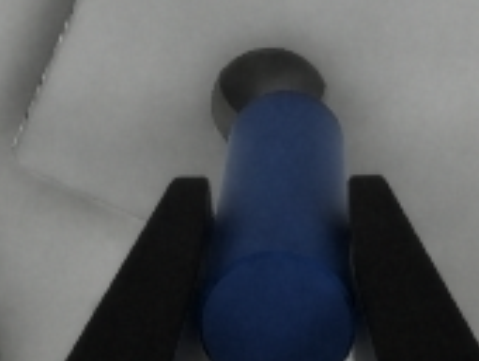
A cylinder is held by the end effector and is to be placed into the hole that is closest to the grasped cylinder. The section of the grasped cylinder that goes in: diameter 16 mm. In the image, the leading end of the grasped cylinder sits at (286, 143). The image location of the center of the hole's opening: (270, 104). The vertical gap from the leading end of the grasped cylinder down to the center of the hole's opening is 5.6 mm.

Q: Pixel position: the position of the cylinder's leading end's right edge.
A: (344, 147)
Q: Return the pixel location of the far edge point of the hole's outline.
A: (266, 160)
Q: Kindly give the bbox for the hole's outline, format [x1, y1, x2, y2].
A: [211, 48, 328, 159]
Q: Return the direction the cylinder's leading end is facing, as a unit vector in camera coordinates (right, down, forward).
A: [0.05, -0.19, 0.98]
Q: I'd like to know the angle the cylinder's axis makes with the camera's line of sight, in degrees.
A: 21°
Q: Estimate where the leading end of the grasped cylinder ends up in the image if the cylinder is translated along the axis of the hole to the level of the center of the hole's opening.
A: (287, 129)
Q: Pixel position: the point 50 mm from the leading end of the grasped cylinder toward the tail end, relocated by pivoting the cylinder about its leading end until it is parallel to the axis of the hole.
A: (279, 328)
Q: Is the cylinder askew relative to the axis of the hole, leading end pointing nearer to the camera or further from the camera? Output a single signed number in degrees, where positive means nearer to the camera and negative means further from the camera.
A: -1
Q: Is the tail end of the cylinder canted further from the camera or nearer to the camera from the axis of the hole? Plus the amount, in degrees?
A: Nearer, 1°
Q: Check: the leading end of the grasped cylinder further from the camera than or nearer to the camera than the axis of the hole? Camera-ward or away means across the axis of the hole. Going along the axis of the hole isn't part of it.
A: Further
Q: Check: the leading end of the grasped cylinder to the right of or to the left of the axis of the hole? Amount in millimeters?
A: Right, 2.6 mm
